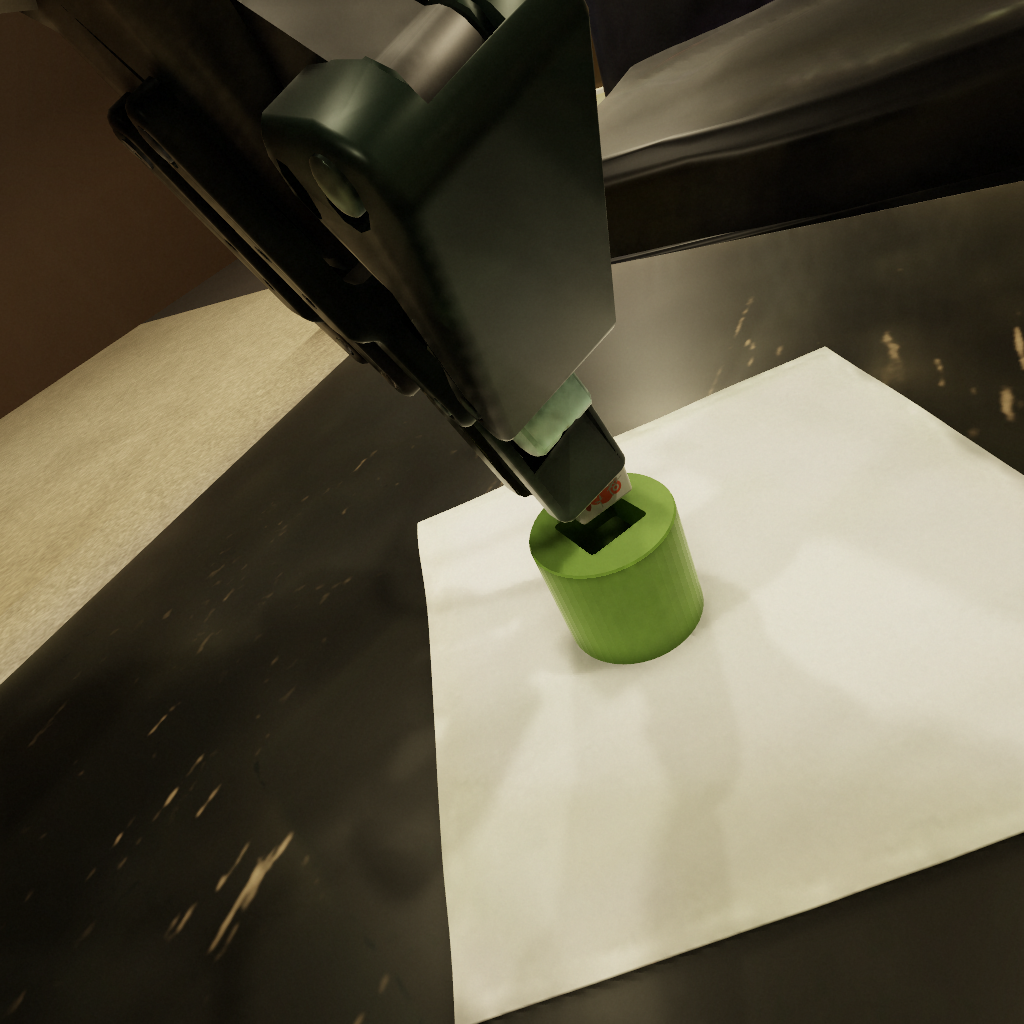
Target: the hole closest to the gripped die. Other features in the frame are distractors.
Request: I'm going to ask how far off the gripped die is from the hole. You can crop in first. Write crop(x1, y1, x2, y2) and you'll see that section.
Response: crop(510, 400, 710, 600)
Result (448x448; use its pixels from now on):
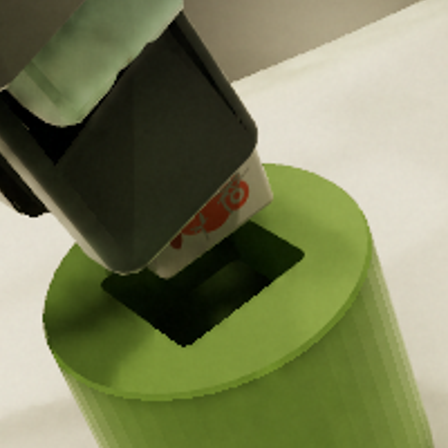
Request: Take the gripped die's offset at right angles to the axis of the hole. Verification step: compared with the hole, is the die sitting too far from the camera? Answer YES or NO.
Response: YES
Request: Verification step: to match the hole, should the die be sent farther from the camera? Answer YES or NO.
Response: NO
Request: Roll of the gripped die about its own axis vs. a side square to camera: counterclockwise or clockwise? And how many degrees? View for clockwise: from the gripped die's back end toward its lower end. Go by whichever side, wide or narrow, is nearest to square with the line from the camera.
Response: counterclockwise, 23°
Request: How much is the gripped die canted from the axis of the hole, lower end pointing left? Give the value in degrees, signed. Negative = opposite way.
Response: -1
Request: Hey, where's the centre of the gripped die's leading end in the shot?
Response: (183, 217)
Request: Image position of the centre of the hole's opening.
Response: (199, 270)
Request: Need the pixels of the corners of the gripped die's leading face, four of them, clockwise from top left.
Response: (91, 232), (197, 156), (279, 202), (167, 285)
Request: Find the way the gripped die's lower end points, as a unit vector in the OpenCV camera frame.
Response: [0.38, 0.73, 0.57]
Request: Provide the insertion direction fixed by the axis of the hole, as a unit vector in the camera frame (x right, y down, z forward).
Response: [0.37, 0.73, 0.57]
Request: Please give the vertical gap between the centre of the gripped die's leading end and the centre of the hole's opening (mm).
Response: 2.6 mm
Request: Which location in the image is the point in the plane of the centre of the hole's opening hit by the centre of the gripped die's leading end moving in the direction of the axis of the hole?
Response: (190, 235)
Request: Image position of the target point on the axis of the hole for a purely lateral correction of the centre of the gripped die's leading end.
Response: (192, 252)
